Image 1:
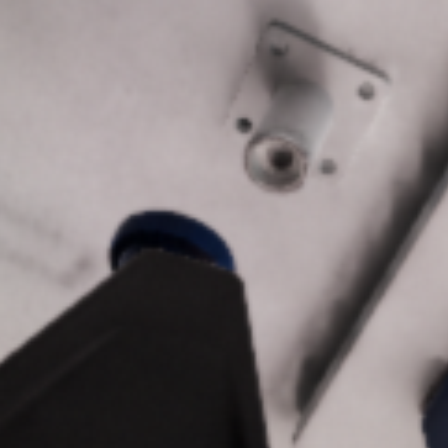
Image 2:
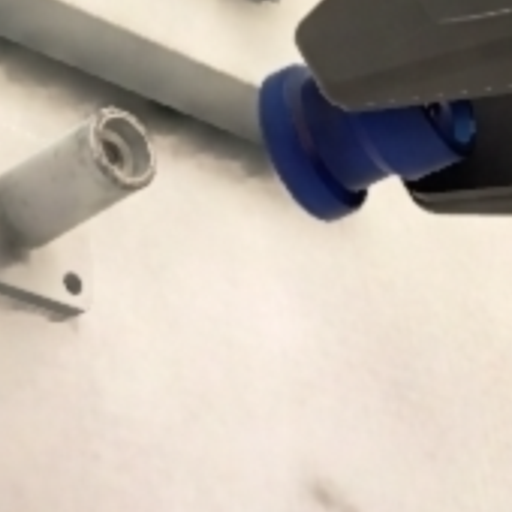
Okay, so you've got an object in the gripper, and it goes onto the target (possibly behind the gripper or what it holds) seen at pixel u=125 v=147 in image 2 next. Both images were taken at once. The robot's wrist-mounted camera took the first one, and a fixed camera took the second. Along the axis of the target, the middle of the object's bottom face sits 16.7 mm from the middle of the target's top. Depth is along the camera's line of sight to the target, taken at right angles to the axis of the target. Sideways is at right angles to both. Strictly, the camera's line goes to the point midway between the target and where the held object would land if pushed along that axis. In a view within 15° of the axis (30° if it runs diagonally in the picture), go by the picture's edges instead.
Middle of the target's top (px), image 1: (275, 165)
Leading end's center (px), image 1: (176, 252)
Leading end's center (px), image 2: (297, 149)
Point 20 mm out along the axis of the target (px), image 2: (272, 57)
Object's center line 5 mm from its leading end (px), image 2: (345, 127)
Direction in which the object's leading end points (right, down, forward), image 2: [-0.84, 0.43, 0.34]
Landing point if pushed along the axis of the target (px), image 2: (174, 220)
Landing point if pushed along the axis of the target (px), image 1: (215, 180)

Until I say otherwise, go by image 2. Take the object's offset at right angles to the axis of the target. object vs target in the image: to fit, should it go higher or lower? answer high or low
high

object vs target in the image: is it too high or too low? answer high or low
low

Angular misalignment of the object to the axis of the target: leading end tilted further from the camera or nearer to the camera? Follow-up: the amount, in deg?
Nearer, 15°

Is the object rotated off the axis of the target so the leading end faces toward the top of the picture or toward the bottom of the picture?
Up

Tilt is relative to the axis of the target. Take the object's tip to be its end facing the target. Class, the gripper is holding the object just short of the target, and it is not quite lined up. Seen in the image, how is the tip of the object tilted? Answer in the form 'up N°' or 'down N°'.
up 5°

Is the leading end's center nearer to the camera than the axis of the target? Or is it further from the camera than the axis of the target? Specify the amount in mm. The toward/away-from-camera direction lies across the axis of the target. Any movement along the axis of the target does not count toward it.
Further, 0.7 mm

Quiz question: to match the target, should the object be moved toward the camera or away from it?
Toward it
